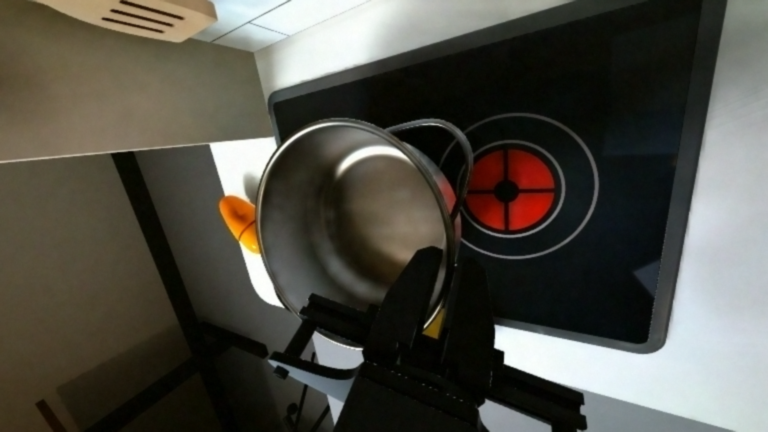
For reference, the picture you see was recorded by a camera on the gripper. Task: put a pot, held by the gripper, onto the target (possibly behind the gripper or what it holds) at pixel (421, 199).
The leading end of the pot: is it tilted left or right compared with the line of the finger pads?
Right
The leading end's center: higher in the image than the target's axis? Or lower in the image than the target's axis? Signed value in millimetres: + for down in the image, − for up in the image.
10.4
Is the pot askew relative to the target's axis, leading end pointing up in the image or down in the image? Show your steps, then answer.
Leading end at (382, 221)
50 mm back along its center line: (338, 240)
If it were straight, that would be at (336, 252)
The difference has a component of 11.8 px up in the image
At about 1.71 px/mm, that's 11.8 / 1.71 = 6.9 mm
Its tail end leans asin(6.9 / 50) = 8° that way, so its leading end points down in the image
Answer: Down
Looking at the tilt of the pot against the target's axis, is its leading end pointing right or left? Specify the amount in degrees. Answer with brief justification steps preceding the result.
Leading end at (382, 221)
50 mm back along its center line: (338, 240)
If it were straight, that would be at (336, 252)
The difference has a component of 2.3 px right
At about 1.58 px/mm, that's 2.3 / 1.58 = 1.5 mm
Its tail end leans asin(1.5 / 50) = 2° that way, so its leading end points left
Answer: Left, 2°
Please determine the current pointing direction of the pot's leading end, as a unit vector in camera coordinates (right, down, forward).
[0.45, -0.18, 0.88]
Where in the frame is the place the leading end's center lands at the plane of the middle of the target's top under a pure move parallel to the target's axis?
(400, 209)
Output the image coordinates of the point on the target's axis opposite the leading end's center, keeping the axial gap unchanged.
(405, 211)
